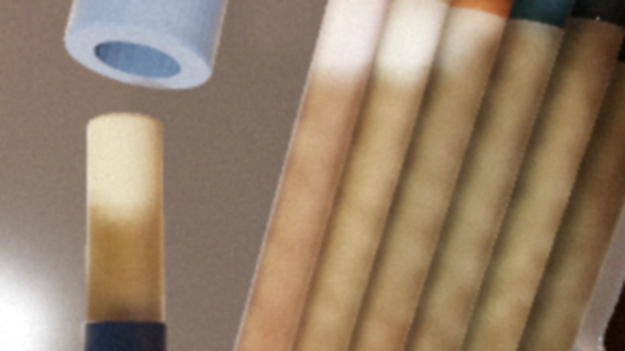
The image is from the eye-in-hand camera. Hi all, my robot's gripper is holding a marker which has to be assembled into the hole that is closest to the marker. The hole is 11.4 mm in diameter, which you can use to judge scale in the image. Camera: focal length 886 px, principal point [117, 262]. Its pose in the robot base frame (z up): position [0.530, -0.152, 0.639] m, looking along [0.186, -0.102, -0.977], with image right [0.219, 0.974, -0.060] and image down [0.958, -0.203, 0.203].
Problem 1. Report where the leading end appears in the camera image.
[124, 120]
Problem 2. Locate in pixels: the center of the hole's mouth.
[137, 60]
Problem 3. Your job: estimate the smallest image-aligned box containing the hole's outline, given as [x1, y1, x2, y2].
[93, 41, 180, 78]
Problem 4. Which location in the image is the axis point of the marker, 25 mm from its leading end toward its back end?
[124, 312]
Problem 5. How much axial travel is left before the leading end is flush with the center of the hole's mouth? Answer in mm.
7 mm
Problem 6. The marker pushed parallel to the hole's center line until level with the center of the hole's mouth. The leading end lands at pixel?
[136, 67]
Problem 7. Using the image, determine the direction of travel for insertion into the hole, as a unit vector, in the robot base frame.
[-0.86, 0.40, -0.33]
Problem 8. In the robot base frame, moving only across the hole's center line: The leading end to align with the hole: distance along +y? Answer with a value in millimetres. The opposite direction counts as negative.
0
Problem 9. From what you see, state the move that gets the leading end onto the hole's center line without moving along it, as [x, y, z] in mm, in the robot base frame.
[-0.8, 0.3, 2.6]
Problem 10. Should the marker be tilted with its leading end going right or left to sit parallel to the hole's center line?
right
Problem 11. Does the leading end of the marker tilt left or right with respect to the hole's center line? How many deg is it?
left, 12.7 degrees
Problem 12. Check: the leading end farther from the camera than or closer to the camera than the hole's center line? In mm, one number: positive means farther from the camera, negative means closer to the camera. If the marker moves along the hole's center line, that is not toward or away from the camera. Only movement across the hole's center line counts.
3
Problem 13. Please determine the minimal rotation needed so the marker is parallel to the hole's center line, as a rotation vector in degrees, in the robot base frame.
[3, -3, -12]
